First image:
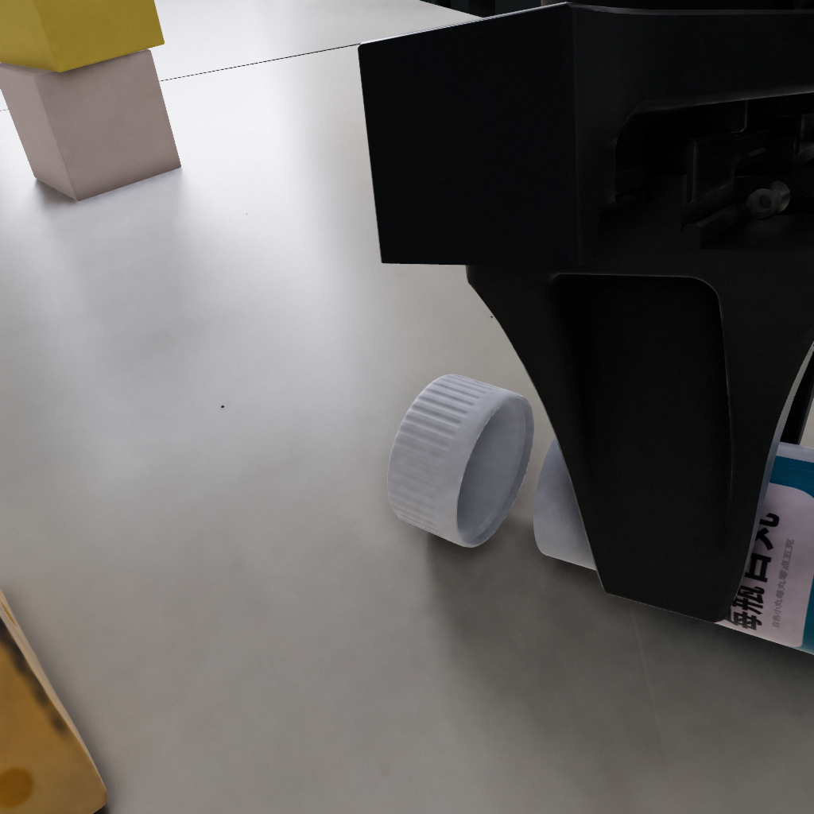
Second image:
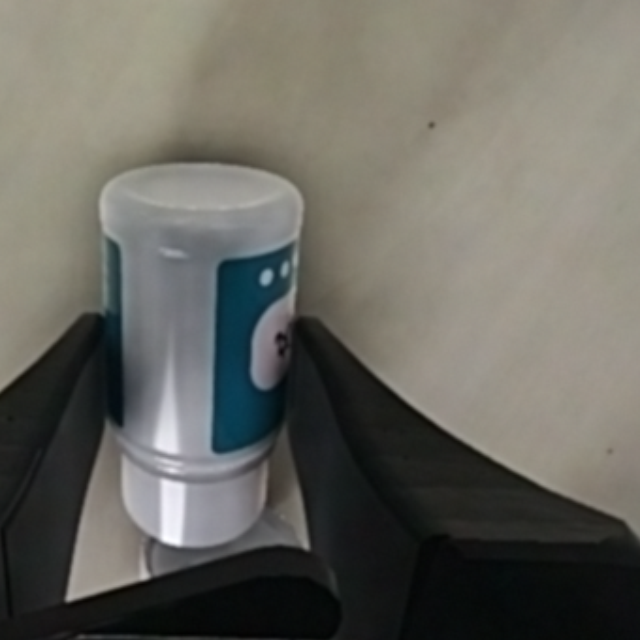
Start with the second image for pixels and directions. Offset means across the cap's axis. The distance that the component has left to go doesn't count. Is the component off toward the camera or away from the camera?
away from the camera
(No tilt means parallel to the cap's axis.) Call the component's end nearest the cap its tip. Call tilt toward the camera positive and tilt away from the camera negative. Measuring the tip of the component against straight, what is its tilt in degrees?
-7°
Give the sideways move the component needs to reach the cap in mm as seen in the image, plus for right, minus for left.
+7 mm
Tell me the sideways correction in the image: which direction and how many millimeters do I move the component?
Right, 7 mm
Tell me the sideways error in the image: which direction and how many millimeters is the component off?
Left, 7 mm
